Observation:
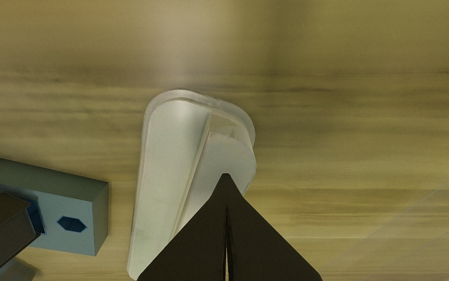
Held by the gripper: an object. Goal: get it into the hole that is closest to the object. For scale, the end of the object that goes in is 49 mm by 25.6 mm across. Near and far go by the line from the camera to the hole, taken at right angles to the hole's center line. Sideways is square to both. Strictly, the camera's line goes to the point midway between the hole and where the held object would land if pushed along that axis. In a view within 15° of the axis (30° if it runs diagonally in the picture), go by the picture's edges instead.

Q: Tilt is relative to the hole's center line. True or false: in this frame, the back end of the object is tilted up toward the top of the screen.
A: True
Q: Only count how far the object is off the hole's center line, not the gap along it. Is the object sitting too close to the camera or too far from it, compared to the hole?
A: Too close
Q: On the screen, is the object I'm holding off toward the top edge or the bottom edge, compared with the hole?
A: top
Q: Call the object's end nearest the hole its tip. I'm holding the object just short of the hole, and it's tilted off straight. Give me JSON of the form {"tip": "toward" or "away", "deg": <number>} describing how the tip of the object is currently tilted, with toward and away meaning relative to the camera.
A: {"tip": "toward", "deg": 7}
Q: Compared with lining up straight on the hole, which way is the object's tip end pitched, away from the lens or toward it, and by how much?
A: Toward the lens, 7°
